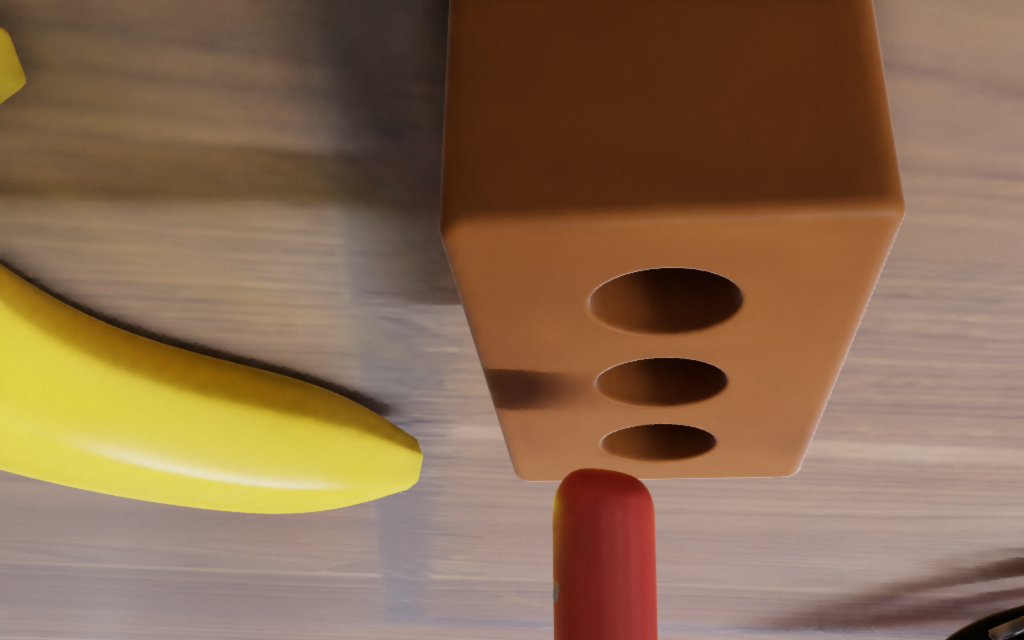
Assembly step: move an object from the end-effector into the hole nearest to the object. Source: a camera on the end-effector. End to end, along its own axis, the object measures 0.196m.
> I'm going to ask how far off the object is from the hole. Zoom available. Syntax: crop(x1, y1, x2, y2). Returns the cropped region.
crop(460, 180, 920, 640)
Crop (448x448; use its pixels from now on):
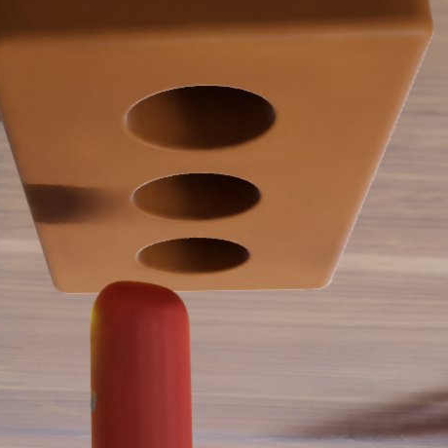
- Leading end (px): (139, 286)
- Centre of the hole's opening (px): (195, 198)
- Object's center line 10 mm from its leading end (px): (134, 349)
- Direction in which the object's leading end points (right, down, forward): [0.10, -0.89, 0.44]
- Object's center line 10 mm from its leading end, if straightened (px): (140, 350)
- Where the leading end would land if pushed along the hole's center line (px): (137, 203)

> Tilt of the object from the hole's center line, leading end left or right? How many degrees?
5° right

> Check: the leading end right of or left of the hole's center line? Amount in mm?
9 mm left

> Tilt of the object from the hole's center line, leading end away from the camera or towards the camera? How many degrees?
1° away

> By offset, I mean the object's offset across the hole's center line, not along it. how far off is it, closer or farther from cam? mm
farther, 1 mm

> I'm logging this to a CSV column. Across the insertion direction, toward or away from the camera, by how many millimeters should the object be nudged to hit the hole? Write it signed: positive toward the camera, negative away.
1
